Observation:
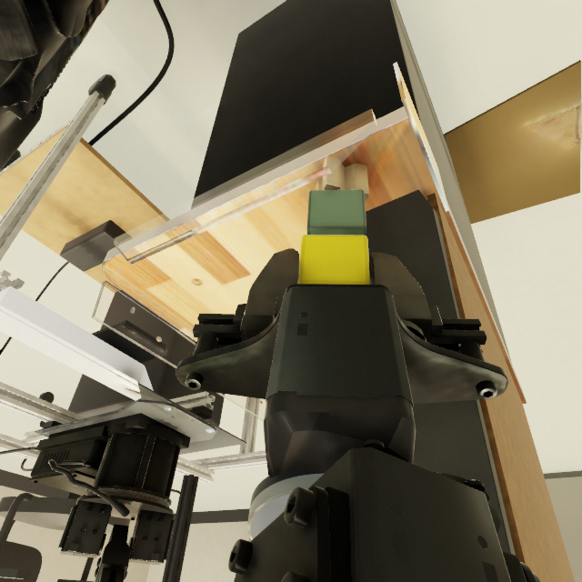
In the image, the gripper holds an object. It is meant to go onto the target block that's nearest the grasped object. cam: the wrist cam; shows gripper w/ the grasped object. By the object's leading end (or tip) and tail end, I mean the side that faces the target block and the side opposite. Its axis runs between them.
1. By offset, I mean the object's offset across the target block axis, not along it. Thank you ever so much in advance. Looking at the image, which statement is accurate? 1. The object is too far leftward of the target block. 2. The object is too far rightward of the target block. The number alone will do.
1

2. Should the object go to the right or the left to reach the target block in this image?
The right

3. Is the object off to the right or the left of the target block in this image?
The left
